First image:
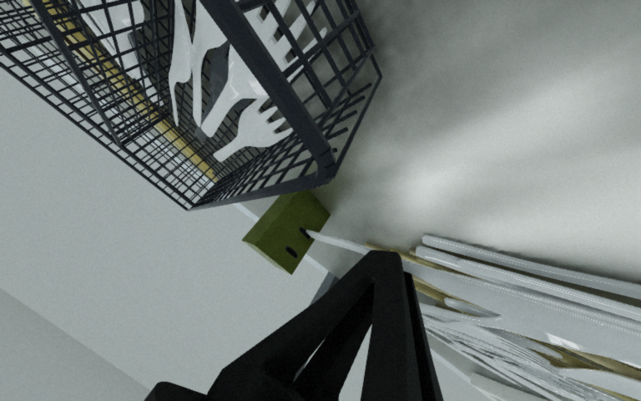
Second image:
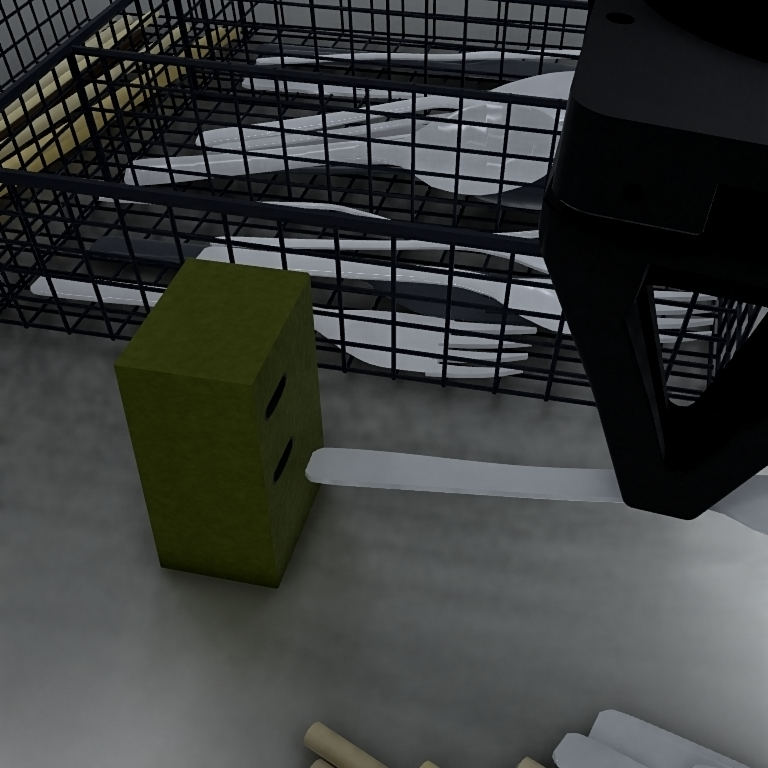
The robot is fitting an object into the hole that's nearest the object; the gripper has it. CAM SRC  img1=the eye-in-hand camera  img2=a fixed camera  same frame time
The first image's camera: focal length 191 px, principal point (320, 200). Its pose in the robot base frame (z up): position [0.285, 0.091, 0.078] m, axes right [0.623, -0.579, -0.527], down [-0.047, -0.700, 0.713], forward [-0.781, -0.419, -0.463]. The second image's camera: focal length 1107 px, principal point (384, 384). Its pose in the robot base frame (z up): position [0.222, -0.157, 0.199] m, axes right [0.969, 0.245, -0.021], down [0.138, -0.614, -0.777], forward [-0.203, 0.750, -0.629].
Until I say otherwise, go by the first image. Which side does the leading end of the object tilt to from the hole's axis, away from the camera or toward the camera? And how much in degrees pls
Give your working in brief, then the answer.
Leading end at (308, 233)
50 mm back along its center line: (352, 249)
If it were straight, that would be at (356, 241)
The difference has a component of 3.1 px toward the camera
At about 1.12 px/mm, that's 3.1 / 1.12 = 2.8 mm
Its rear end leans asin(2.8 / 50) = 3° that way, so its leading end points away from the camera
So: Away, 3°

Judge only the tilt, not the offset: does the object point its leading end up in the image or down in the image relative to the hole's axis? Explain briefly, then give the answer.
Leading end at (308, 233)
50 mm back along its center line: (352, 249)
If it were straight, that would be at (356, 241)
The difference has a component of 8.8 px down in the image
At about 1.72 px/mm, that's 8.8 / 1.72 = 5.1 mm
Its rear end leans asin(5.1 / 50) = 6° that way, so its leading end points up in the image
So: Up
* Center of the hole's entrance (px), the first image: (305, 232)
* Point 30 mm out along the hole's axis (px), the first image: (328, 236)
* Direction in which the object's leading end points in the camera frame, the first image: [-0.56, -0.04, 0.83]
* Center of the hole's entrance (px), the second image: (283, 461)
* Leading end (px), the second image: (309, 463)
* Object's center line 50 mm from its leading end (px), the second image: (533, 480)
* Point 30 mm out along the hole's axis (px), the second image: (414, 482)
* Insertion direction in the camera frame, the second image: [-0.97, -0.14, 0.20]
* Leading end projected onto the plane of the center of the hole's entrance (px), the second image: (283, 459)
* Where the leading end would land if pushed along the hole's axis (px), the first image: (304, 232)
